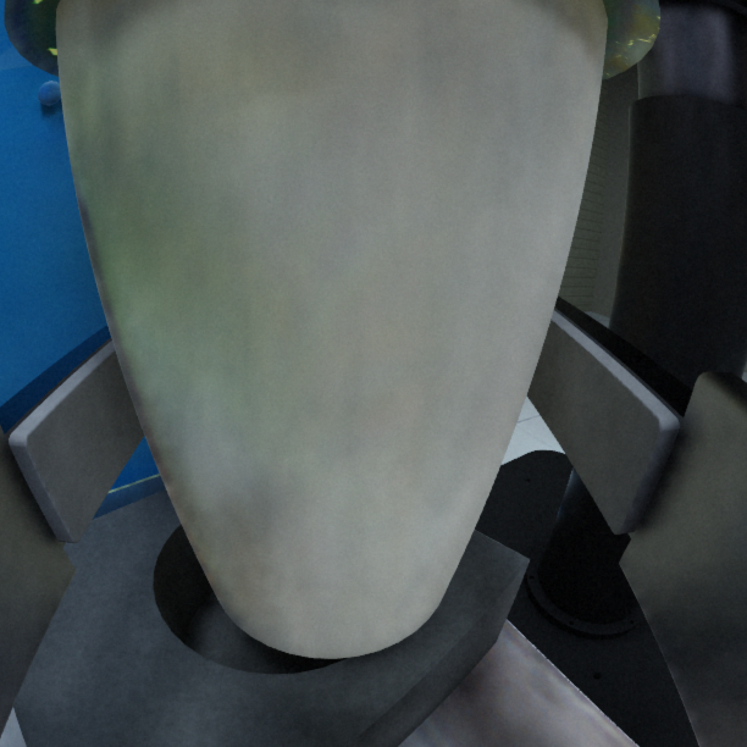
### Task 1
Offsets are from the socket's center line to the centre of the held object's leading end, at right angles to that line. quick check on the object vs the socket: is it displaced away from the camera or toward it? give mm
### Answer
toward the camera, 4.4 mm
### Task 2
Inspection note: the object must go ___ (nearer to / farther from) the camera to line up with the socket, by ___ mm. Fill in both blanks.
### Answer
Farther from, 4.4 mm
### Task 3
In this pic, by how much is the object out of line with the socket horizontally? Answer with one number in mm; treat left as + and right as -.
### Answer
-11.8 mm
